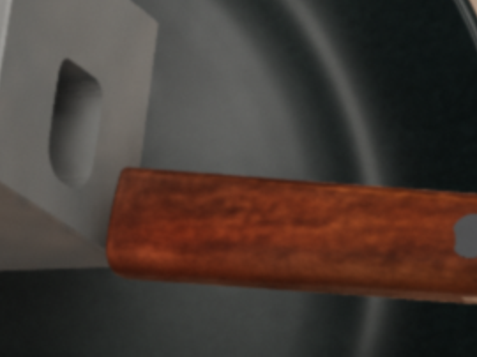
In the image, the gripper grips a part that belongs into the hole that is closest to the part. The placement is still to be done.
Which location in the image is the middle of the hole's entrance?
x=75, y=126
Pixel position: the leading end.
x=122, y=224
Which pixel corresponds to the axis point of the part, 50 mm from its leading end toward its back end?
x=412, y=245
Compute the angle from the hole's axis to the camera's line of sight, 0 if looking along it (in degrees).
59°
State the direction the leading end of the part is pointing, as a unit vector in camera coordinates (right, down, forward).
[-0.81, 0.02, 0.58]
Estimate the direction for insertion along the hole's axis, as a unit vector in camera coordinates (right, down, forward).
[-0.84, 0.12, 0.53]
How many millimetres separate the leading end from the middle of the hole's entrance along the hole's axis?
5.2 mm
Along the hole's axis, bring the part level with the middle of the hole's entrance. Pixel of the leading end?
x=94, y=225
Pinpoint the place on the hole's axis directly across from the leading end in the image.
x=103, y=124
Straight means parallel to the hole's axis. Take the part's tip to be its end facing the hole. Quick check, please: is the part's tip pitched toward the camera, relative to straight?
No
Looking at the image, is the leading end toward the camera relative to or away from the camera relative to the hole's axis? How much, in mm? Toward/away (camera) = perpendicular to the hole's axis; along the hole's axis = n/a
away, 4.1 mm
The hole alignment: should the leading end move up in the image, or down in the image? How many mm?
up, 15.9 mm
